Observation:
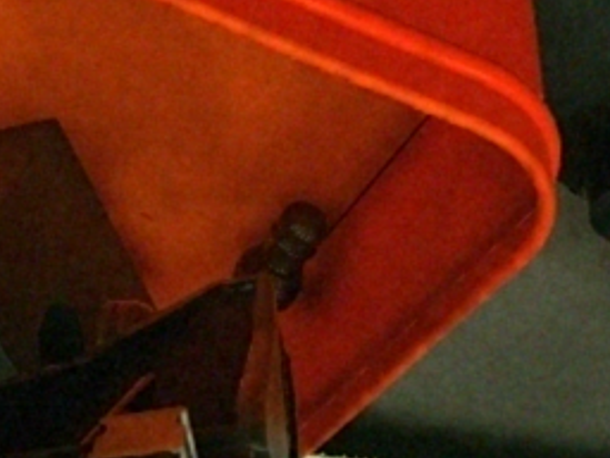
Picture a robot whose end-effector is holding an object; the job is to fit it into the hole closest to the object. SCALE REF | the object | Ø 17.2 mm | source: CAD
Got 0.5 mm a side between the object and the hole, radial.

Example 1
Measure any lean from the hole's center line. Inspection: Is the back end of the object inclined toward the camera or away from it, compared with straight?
The back end is inclined 6° away from the camera.
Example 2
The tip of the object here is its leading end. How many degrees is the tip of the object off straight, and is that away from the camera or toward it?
6°, toward the camera
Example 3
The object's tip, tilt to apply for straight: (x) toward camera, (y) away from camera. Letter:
y
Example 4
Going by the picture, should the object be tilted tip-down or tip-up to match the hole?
tip-down
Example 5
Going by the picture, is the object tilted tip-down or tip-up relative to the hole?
tip-up
